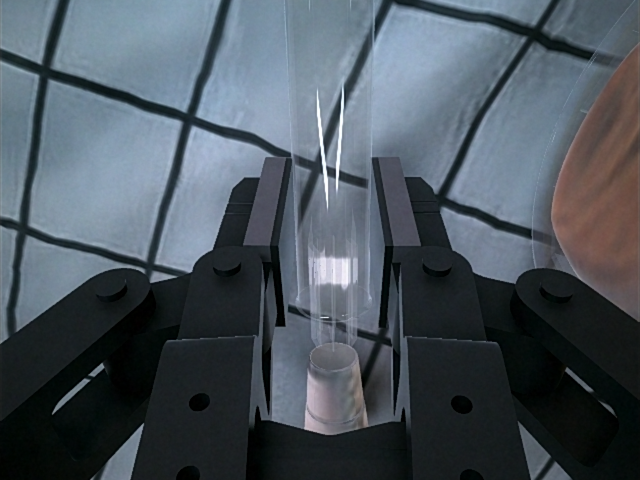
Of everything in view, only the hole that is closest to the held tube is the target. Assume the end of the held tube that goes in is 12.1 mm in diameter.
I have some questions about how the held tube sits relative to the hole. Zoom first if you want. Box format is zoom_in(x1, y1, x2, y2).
zoom_in(220, 170, 460, 410)
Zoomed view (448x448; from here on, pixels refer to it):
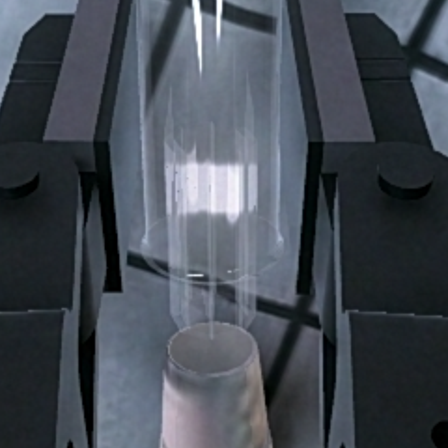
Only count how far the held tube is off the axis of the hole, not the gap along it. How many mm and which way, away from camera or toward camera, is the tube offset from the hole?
3.6 mm toward the camera.
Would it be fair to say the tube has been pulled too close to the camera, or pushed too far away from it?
pulled
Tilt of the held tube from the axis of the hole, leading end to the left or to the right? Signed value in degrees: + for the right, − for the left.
-1
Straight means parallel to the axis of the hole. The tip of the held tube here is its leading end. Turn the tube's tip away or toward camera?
toward
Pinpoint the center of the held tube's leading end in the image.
[213, 314]
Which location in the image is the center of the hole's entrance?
[211, 347]
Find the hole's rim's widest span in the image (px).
83 px
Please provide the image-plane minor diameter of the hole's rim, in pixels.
49 px
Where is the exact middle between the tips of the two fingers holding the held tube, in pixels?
[209, 64]
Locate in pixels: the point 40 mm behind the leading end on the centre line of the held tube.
[209, 68]
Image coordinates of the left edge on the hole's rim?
[169, 349]
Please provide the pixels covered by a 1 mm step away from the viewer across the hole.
3.8
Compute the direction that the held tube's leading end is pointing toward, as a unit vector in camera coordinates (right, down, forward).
[0.02, 0.91, 0.42]
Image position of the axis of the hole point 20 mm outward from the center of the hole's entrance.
[205, 237]
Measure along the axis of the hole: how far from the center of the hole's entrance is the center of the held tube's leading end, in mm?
8.5 mm
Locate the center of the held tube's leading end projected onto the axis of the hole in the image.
[209, 301]
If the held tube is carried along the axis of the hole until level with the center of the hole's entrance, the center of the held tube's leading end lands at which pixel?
[215, 360]
